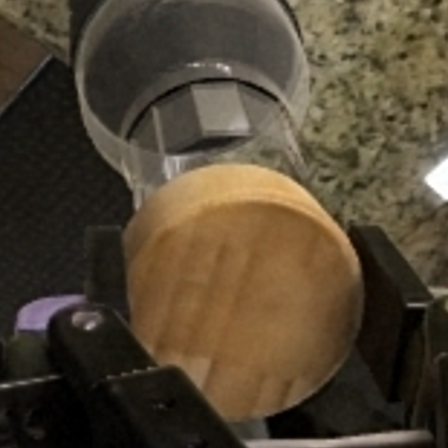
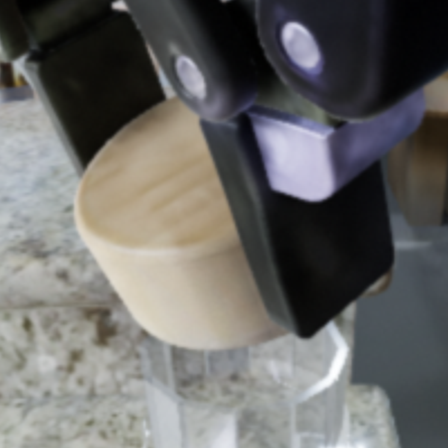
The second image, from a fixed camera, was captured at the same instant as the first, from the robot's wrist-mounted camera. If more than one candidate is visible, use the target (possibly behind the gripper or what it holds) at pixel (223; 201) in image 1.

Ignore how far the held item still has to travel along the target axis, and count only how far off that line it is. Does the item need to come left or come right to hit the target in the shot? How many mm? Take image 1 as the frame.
Right, 3 mm
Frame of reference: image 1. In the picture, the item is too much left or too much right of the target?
Too much left
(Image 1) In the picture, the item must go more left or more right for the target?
More right
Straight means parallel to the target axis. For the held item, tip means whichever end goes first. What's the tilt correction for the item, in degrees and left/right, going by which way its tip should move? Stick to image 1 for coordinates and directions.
4° right
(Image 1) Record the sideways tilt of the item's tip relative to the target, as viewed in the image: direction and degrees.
Left, 4°
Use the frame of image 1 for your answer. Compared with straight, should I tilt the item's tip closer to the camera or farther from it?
Closer to the camera.
